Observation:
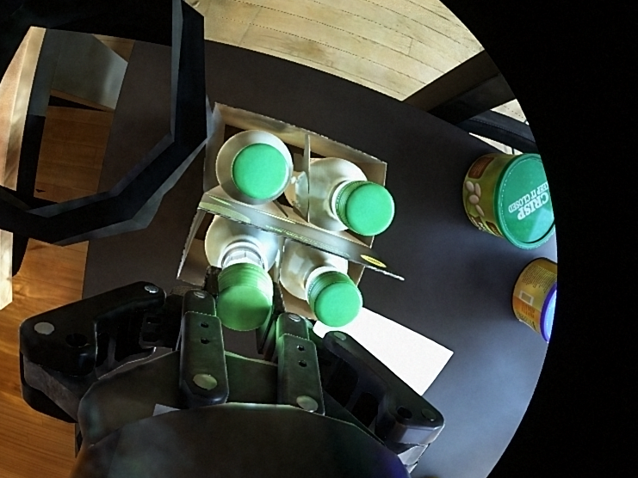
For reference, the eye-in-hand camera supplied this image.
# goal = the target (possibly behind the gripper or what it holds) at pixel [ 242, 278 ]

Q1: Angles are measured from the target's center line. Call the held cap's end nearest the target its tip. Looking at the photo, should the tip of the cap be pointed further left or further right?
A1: It should be pointed further left.

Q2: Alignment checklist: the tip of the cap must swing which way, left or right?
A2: left

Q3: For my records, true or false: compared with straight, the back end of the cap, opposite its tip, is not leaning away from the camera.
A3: False

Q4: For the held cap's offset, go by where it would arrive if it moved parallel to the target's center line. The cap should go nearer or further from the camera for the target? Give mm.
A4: Nearer, 1 mm.

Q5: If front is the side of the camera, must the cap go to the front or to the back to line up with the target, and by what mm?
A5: To the front, 1 mm.
